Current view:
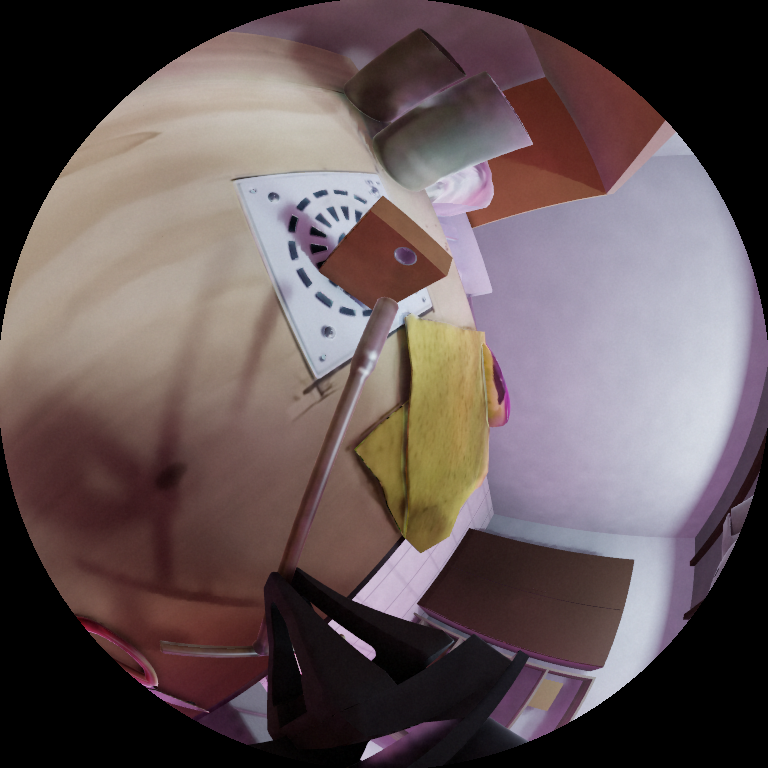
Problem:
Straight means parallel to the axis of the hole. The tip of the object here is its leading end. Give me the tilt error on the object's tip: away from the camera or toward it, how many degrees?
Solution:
Toward the camera, 9°
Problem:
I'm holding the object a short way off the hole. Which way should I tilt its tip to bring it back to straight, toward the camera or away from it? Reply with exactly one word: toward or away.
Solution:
away
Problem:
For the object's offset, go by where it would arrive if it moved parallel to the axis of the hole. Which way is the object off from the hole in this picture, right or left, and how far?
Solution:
Right, 2.4 mm
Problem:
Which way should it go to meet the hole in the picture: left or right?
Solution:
Left
